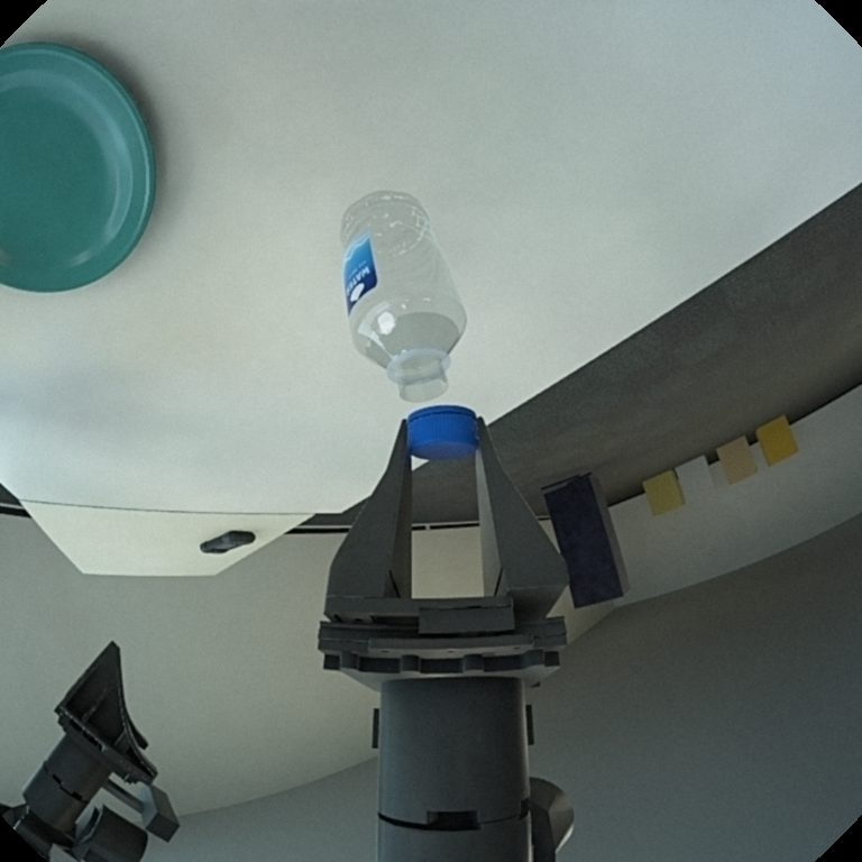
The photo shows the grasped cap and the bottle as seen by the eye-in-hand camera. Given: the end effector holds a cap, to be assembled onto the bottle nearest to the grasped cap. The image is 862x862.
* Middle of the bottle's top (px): (424, 390)
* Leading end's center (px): (441, 418)
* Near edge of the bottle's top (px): (420, 378)
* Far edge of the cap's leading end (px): (444, 429)
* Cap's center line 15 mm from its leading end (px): (443, 451)
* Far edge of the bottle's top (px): (427, 401)
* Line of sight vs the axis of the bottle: 61.8 deg
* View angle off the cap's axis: 69.1 deg
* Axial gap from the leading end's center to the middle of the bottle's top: 19.9 mm
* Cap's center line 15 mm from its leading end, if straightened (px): (449, 450)
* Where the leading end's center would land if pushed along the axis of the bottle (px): (431, 379)

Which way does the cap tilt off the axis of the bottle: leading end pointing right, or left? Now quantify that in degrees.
Right, 9.6 deg

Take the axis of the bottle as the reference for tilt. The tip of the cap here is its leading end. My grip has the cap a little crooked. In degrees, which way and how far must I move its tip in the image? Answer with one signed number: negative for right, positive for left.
9.6°

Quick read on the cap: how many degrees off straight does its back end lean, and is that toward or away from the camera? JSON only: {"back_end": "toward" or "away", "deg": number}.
{"back_end": "away", "deg": 2.6}

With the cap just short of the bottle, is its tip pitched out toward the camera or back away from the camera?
Out toward the camera

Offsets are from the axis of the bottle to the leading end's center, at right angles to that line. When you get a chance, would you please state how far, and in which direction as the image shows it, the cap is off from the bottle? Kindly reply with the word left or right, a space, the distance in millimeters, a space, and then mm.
right 4.6 mm

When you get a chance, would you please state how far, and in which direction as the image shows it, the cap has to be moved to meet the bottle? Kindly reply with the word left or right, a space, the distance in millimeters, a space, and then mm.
left 4.6 mm

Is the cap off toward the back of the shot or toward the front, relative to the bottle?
Toward the front

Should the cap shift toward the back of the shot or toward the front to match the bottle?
Toward the back
